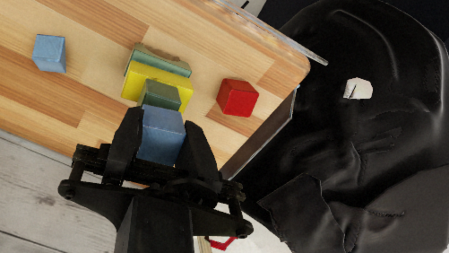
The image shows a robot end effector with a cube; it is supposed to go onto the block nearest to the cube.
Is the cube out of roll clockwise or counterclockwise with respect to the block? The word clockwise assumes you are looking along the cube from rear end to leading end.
Counterclockwise
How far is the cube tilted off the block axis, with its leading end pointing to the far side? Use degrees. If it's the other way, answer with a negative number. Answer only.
1
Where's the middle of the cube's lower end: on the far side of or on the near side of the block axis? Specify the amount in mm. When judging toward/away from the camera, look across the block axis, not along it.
4 mm to the far side
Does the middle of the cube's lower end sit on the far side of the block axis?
Yes
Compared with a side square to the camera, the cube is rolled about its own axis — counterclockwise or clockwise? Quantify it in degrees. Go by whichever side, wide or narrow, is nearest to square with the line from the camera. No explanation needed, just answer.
18 deg clockwise
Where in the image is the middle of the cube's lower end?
(157, 123)
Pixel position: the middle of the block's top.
(157, 113)
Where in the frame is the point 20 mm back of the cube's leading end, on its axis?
(158, 138)
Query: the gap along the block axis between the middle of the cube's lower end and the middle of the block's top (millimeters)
8
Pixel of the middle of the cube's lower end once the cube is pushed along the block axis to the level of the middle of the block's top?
(157, 118)
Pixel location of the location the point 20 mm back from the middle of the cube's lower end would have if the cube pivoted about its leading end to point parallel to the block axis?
(158, 138)
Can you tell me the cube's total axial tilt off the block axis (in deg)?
1
